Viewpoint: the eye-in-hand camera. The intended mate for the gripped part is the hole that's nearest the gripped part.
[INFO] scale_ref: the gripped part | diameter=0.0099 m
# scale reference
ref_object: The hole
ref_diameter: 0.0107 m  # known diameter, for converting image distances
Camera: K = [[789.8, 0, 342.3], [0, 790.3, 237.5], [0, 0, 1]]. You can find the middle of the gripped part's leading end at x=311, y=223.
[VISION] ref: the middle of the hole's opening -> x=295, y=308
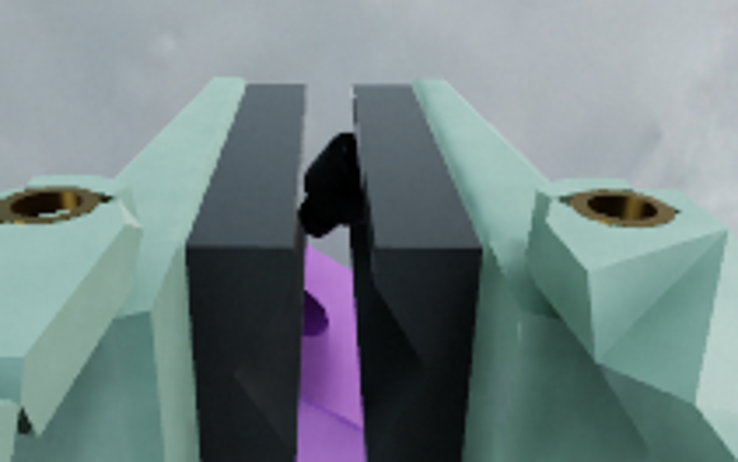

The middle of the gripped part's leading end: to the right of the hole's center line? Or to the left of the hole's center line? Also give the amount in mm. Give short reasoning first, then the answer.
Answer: Leading end at x=311, y=223, hole at x=295, y=308
Gap along the axis ≈ 12.6 mm
Pushed straight in, it lands at x=267, y=289
Its miss has a component of 34.1 px to the left
Scale that way ≈ 7.1 px/mm
Offset = 34.1 / 7.1 = 4.8 mm
So: left, 4.8 mm

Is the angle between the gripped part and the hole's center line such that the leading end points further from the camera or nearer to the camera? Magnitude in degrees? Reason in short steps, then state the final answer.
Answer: If it were straight, the gripped part would be seen about 62° from end-on
It's seen about 44° from end-on
Its rear end leans 62 - 44 = 18° nearer to the camera, so its leading end points further from the camera
So: further, 18°

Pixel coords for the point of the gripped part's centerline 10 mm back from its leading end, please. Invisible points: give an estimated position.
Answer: x=348, y=181

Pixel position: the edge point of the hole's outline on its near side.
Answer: x=284, y=326

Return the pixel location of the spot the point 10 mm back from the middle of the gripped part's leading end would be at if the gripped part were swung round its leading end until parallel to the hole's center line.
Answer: x=349, y=165

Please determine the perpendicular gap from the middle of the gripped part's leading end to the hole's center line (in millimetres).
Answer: 4.8 mm
